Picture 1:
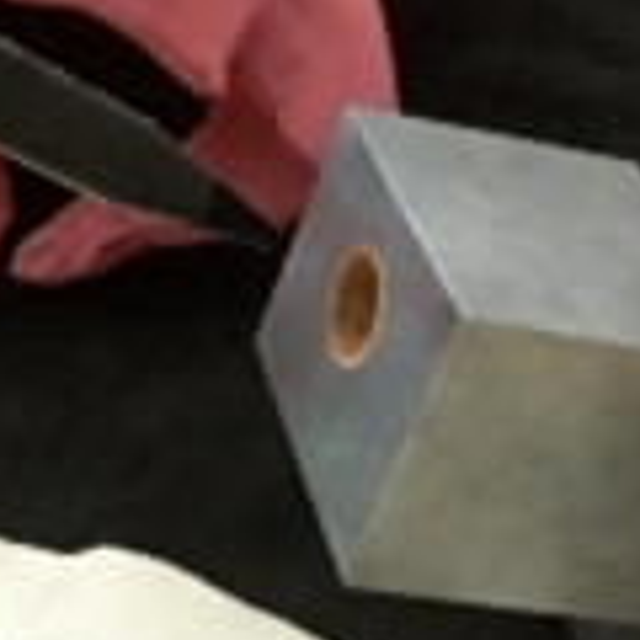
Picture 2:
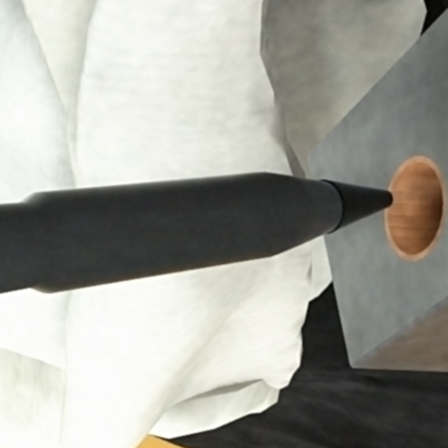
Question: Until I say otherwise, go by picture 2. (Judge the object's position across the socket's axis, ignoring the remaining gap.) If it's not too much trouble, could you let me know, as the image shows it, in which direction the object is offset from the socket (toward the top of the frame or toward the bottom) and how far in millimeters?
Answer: Toward the top of the frame, 1.0 mm

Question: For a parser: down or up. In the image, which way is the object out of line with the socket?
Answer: up

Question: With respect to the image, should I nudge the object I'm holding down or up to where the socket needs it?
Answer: down

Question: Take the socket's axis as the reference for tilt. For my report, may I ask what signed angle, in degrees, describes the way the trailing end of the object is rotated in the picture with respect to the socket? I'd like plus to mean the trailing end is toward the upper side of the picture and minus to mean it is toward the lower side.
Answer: -8°

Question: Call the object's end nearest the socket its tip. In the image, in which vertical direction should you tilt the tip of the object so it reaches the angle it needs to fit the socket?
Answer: Down

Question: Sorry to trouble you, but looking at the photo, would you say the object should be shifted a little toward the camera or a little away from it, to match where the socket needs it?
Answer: away

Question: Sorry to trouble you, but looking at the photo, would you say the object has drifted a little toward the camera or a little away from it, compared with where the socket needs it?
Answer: toward

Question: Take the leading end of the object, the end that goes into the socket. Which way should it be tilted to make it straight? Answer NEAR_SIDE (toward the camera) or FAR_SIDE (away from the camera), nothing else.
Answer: NEAR_SIDE

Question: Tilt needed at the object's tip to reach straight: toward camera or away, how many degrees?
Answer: Toward, 14°

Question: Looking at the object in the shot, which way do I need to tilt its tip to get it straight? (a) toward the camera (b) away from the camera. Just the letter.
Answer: a
